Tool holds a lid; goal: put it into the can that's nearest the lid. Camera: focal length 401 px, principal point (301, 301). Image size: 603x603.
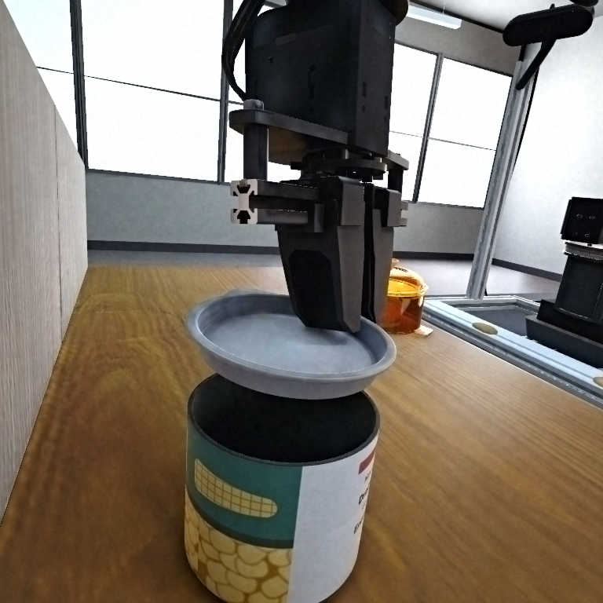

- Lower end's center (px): (289, 349)
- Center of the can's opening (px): (285, 402)
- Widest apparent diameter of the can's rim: 183 px
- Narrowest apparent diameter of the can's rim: 98 px
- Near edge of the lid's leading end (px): (284, 397)
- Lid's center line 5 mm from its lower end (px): (291, 336)
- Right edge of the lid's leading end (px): (377, 363)
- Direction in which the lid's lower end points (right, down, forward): [-0.16, 0.94, 0.30]
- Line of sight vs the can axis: 60 degrees
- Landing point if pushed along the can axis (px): (284, 402)
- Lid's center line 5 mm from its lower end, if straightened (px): (290, 335)

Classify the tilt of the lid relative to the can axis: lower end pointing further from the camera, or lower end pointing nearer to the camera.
Further

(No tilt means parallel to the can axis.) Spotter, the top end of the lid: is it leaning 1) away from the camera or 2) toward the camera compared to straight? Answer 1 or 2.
2

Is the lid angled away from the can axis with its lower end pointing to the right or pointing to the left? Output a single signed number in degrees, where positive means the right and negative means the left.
-4

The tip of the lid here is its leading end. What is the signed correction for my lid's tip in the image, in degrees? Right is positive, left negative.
4°
